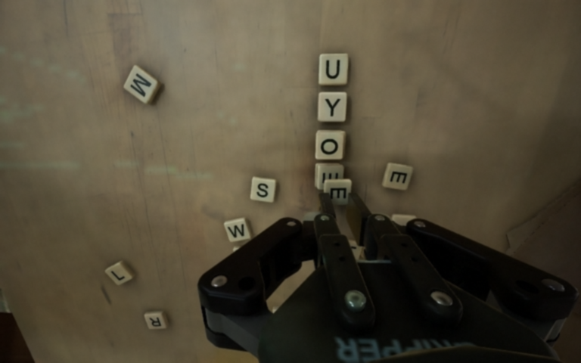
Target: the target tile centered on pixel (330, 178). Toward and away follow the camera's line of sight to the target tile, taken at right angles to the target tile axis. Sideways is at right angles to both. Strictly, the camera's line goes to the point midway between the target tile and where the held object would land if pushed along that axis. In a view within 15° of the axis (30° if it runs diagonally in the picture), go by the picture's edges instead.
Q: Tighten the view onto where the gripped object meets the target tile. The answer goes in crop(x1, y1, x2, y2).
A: crop(280, 160, 380, 260)
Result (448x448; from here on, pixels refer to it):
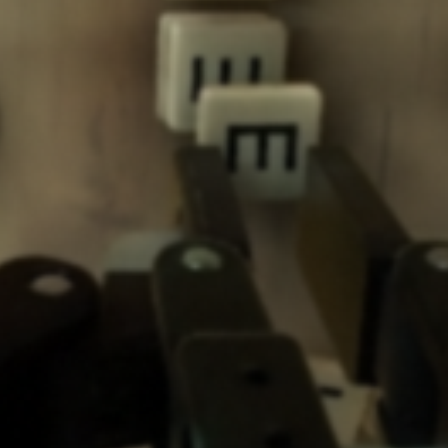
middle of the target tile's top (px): (227, 80)
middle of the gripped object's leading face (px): (255, 139)
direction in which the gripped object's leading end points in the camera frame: [0.00, -0.29, 0.96]
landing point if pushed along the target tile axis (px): (250, 128)
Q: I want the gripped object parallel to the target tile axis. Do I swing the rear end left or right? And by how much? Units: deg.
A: left, 2°
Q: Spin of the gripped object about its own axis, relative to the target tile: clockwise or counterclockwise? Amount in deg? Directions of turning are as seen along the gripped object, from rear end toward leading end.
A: counterclockwise, 1°
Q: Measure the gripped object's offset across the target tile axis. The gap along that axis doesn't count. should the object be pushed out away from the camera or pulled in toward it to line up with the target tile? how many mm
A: pulled in toward the camera, 9.4 mm
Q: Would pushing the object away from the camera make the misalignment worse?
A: Yes
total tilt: 2°
